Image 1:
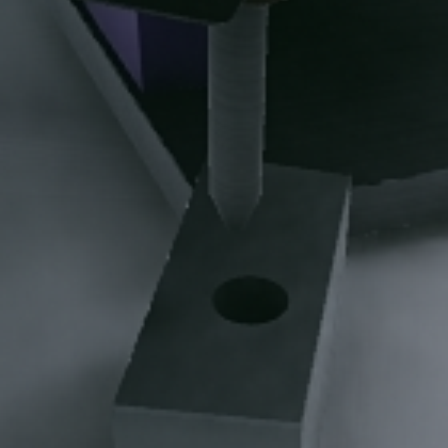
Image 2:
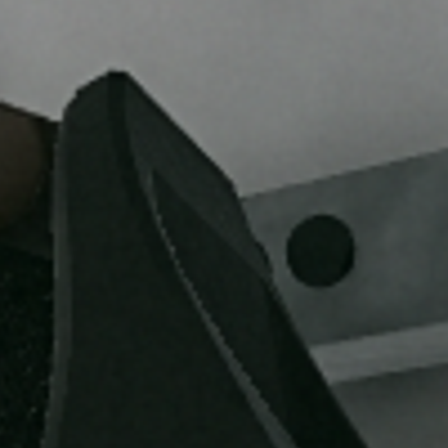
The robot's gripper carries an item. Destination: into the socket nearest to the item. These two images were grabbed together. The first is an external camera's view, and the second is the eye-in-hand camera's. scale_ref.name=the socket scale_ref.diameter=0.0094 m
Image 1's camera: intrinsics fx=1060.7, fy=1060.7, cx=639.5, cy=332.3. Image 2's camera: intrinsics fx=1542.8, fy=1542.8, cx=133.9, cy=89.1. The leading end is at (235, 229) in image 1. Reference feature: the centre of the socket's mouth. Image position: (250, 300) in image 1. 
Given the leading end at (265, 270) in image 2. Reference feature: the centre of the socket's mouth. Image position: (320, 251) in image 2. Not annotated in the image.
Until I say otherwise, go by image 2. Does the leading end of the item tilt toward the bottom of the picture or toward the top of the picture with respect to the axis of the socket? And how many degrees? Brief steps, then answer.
Leading end at (265, 270)
50 mm back along its center line: (48, 189)
If it were straight, that would be at (46, 198)
The difference has a component of 9.7 px toward the top of the picture
At about 10.62 px/mm, that's 9.7 / 10.62 = 0.9 mm
Its tail end leans asin(0.9 / 50) = 1° that way, so its leading end points toward the bottom of the picture
Answer: Down, 1 degree
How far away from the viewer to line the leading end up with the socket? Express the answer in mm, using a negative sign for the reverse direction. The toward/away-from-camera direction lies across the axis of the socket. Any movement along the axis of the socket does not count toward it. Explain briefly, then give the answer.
Image 2: leading end at (265, 270), socket at (320, 251)
Image 1: leading end at (235, 229), socket at (250, 300)
Let g be the gap along the axis, d the offset away from image 2's camera, and s the offset downward in image 2
s ≈ 4.5 mm
In image 2 it looks 5.4 mm out along the axis: 0.41 g + 0.91 d - 0.03 s = 5.4
In image 1 it looks 9.0 mm out along the axis: 0.74 g + 0.53 d + 0.42 s = 9.0
Solving: g = 7.8 mm, d = 2.6 mm
Answer: -2.6
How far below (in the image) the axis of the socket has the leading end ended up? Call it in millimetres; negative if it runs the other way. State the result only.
4.5
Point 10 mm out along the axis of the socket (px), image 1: (251, 240)
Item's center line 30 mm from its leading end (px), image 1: (238, 16)
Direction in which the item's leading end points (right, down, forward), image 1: [-0.26, 0.71, 0.65]
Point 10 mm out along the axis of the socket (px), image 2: (288, 239)
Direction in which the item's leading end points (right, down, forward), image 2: [0.48, 0.25, 0.84]
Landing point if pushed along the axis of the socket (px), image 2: (291, 278)
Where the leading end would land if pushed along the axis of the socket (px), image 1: (235, 275)
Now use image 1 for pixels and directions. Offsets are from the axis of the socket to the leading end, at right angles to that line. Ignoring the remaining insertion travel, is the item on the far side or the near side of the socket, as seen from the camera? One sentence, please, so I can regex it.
It is on the far side.
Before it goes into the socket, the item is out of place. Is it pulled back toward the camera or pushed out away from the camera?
Pushed out
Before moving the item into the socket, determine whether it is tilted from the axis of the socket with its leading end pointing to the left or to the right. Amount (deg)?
Left, 1 degree
